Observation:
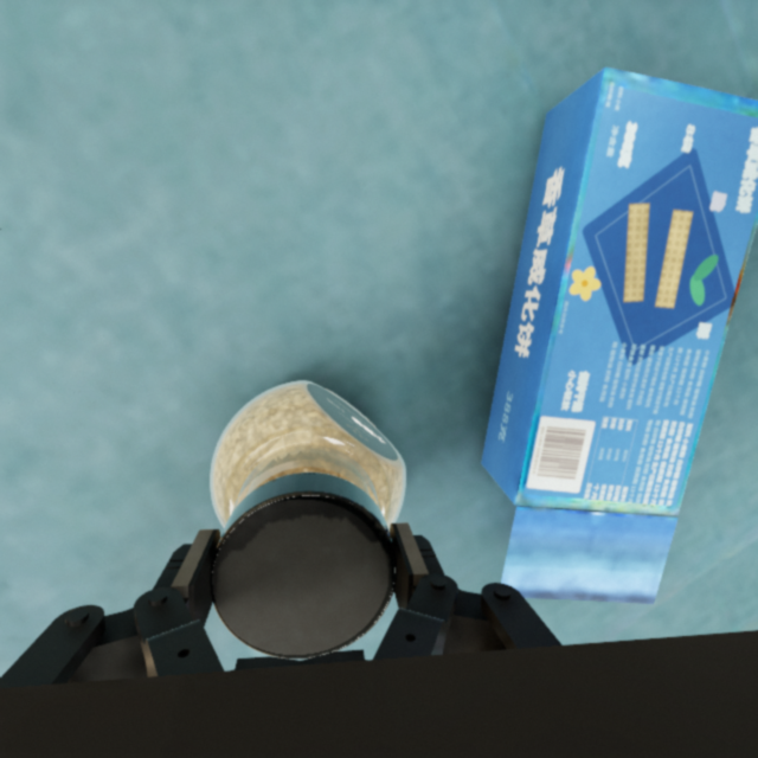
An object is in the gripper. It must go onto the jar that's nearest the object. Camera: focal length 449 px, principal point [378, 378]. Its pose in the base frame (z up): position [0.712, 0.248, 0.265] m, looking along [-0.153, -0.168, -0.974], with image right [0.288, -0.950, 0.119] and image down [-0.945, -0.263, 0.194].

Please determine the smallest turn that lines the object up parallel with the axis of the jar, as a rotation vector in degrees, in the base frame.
[-1, -1, 0]
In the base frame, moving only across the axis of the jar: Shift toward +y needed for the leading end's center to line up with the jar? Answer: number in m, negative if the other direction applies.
0.0017
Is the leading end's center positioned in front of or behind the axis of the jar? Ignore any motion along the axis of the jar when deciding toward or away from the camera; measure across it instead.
Behind
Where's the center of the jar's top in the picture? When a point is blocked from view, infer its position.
[307, 531]
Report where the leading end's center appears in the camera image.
[307, 550]
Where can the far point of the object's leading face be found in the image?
[302, 624]
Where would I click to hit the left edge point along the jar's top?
[228, 529]
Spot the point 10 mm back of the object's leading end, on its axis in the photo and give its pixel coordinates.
[306, 565]
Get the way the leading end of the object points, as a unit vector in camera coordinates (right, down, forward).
[-0.13, -0.18, 0.97]
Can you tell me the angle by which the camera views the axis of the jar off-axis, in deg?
30
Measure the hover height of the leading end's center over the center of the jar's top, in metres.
0.0041
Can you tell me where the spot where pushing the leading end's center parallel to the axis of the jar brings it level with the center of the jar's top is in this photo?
[307, 544]
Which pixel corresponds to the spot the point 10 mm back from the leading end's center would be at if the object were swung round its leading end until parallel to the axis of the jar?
[306, 565]
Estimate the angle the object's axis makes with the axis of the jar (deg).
1
